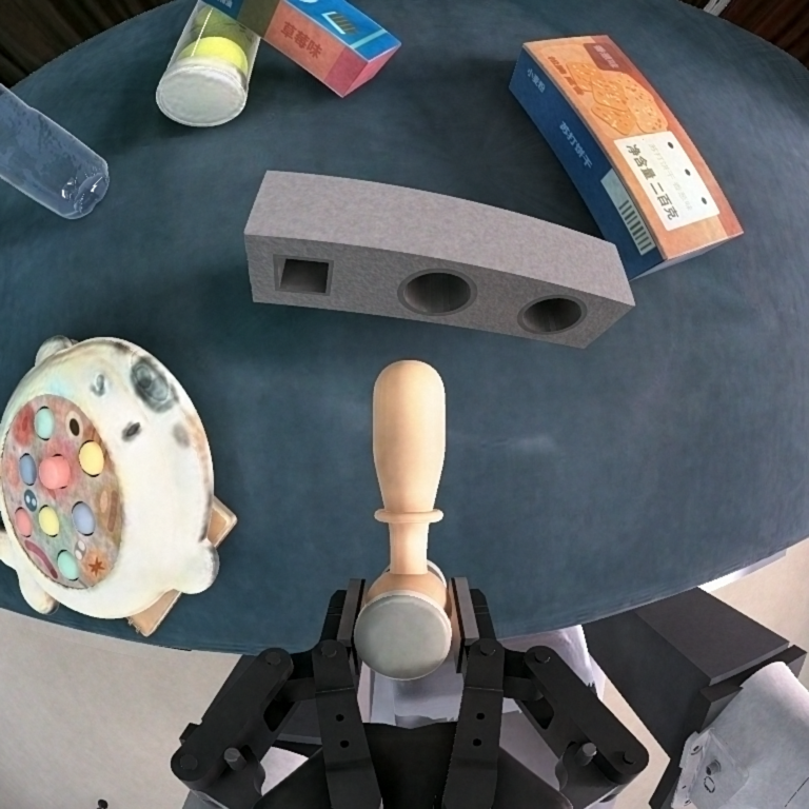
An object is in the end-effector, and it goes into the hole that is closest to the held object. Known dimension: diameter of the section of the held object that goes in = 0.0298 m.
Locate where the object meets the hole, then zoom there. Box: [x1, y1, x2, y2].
[150, 180, 620, 650]
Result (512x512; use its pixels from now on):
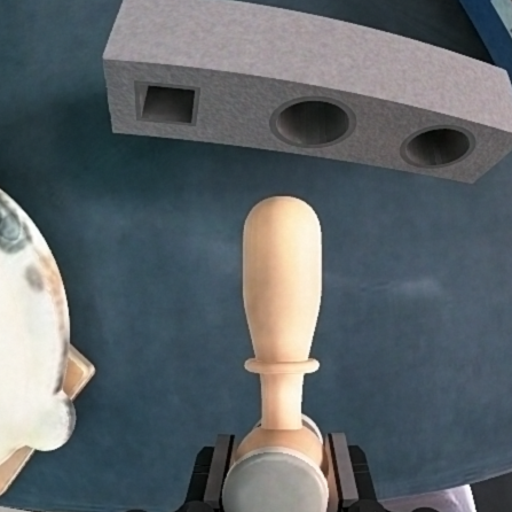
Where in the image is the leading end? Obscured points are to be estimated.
[282, 198]
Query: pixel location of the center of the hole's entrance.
[313, 124]
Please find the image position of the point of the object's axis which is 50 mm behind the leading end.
[281, 327]
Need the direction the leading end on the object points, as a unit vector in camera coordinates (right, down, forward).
[0.00, -0.98, 0.17]
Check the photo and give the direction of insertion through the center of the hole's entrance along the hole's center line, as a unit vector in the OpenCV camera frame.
[0.01, -0.93, 0.37]
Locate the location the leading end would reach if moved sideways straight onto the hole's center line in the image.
[315, 191]
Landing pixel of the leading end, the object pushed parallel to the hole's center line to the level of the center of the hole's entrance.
[282, 132]
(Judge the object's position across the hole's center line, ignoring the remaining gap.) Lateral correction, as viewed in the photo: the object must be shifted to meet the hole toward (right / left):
Right
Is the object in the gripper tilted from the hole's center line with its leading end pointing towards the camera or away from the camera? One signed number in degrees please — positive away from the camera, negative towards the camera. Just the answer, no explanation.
-12
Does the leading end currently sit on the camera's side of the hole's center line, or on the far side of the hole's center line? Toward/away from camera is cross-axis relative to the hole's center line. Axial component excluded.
Far side
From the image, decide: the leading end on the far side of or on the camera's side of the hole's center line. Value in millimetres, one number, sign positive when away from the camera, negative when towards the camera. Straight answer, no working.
6.0
